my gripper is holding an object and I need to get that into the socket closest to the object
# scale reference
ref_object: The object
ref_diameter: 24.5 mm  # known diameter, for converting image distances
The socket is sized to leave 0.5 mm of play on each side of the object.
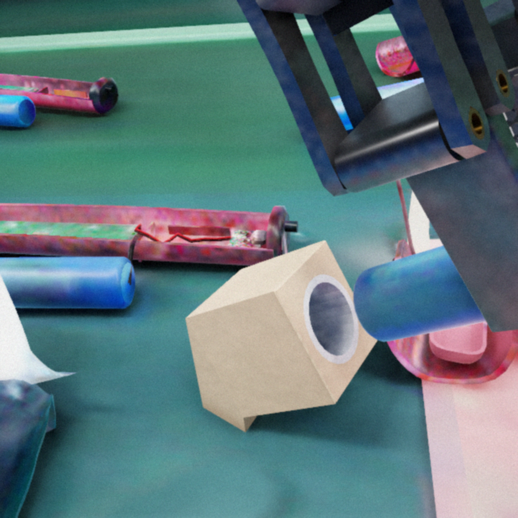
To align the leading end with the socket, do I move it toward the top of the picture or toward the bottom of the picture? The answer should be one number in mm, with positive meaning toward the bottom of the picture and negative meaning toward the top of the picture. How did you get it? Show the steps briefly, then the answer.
Leading end at (373, 305), socket at (332, 318)
Gap along the axis ≈ 15.6 mm
Pushed straight in, it lands at (335, 315)
Its miss has a component of 2.1 px toward the top of the picture
Scale that way ≈ 2.92 px/mm
Offset = 2.1 / 2.92 = 0.7 mm
Final answer: 0.7
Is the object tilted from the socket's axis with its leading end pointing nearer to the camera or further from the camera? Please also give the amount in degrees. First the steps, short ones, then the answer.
If it were straight, the object would be seen about 59° from end-on
It's seen about 54° from end-on
Its back end leans 59 - 54 = 5° nearer to the camera, so its leading end points further from the camera
Final answer: 5° further
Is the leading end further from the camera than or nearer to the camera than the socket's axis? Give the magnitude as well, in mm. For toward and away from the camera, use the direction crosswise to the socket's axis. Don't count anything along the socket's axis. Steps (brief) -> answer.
Leading end at (373, 305), socket at (332, 318)
Gap along the axis ≈ 15.6 mm
Pushed straight in, it lands at (335, 315)
Its miss has a component of 4.0 px further from the camera
Scale that way ≈ 1.64 px/mm
Offset = 4.0 / 1.64 = 2.4 mm
Final answer: 2.4 mm further
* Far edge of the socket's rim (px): (351, 313)
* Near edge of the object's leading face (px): (352, 311)
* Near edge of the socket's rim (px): (310, 323)
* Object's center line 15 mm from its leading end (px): (411, 296)
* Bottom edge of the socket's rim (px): (341, 355)
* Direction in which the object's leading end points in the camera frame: [-0.67, 0.25, 0.69]
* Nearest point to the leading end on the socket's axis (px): (370, 308)
